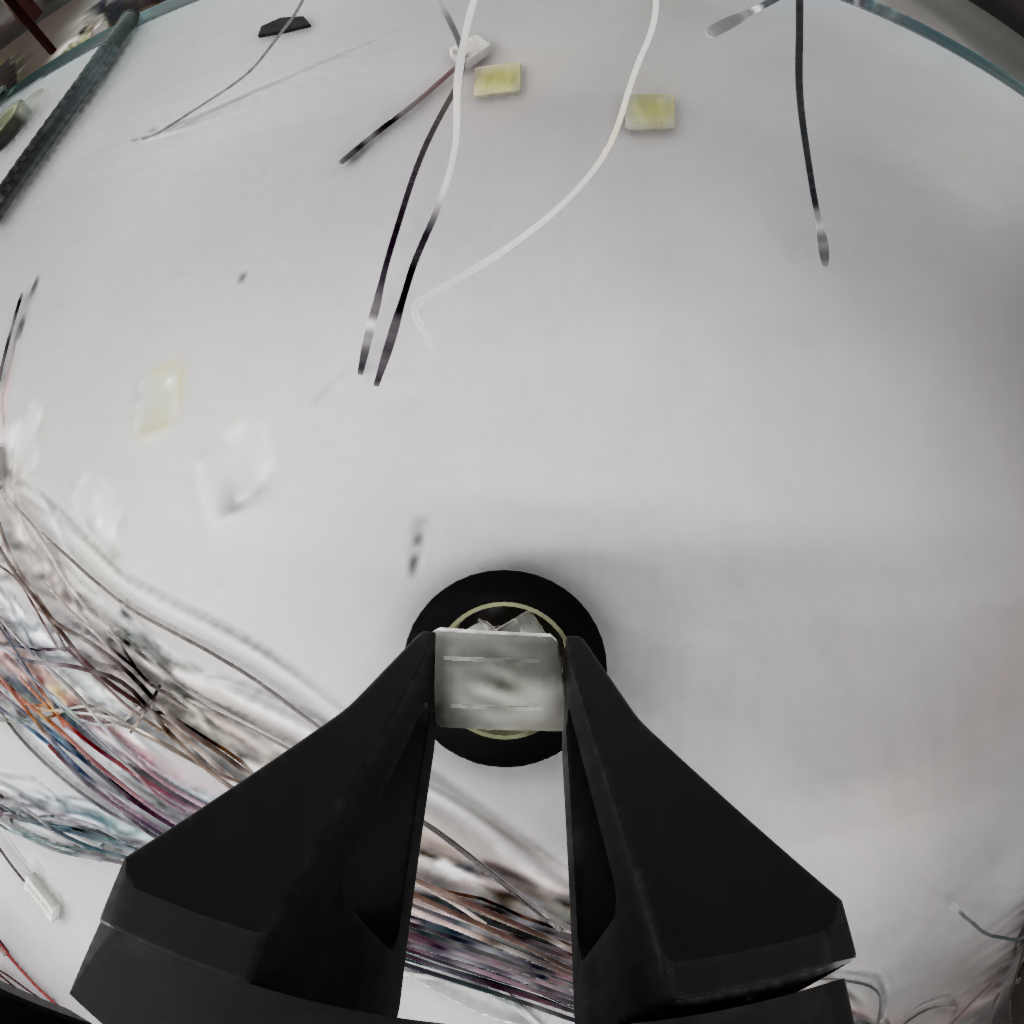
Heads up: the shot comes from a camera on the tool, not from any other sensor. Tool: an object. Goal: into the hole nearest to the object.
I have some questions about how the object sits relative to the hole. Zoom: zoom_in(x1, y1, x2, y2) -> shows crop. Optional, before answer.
zoom_in(380, 530, 650, 800)
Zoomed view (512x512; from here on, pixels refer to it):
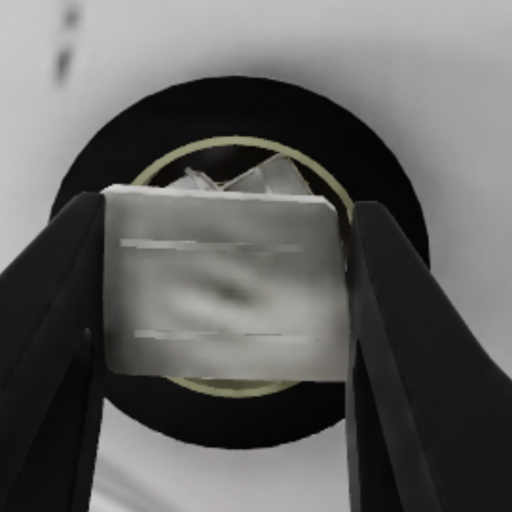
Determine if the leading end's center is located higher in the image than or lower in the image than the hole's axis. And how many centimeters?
Higher, 0.52 cm
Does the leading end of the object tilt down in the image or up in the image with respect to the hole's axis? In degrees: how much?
Down, 2 degrees
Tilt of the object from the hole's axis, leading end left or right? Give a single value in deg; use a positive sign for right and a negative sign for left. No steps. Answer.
0
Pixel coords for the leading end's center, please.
[230, 276]
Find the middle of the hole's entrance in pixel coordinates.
[235, 270]
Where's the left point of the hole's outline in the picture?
[108, 267]
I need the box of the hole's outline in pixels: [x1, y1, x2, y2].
[111, 143, 363, 388]
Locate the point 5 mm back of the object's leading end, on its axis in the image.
[228, 283]
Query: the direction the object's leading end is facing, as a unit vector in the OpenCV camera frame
[0.02, 0.15, 0.99]
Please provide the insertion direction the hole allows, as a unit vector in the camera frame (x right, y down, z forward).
[0.03, 0.11, 0.99]
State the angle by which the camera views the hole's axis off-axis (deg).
11 degrees
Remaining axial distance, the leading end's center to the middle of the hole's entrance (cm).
Hard to tell from nearly end-on: roughly 2.30 to 3.80 cm. A side view would help.
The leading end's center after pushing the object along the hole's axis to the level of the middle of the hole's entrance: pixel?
[239, 235]
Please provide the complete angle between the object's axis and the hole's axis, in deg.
2 degrees
